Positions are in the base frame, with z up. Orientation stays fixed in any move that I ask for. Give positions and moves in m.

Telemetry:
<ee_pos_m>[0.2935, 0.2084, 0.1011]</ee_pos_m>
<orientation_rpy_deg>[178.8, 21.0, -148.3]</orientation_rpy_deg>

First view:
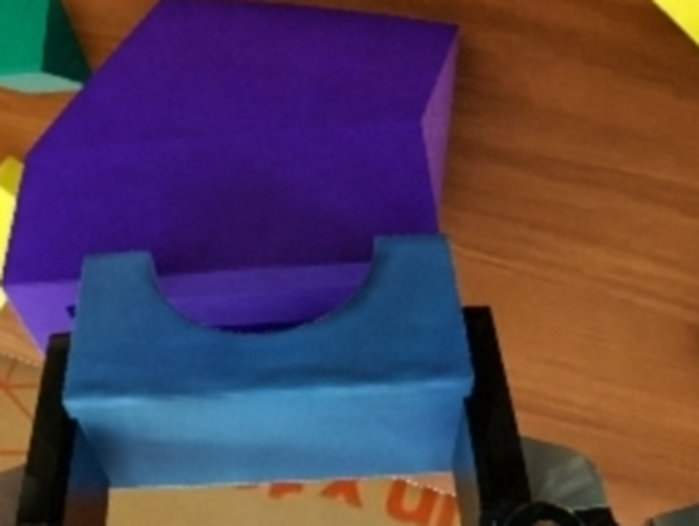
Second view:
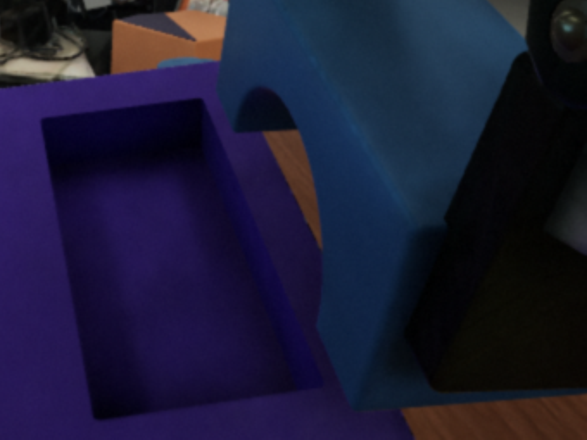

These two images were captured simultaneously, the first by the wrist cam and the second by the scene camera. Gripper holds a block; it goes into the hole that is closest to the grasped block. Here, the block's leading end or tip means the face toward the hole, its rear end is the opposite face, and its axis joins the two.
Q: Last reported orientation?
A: [178.8, 21.0, -148.3]
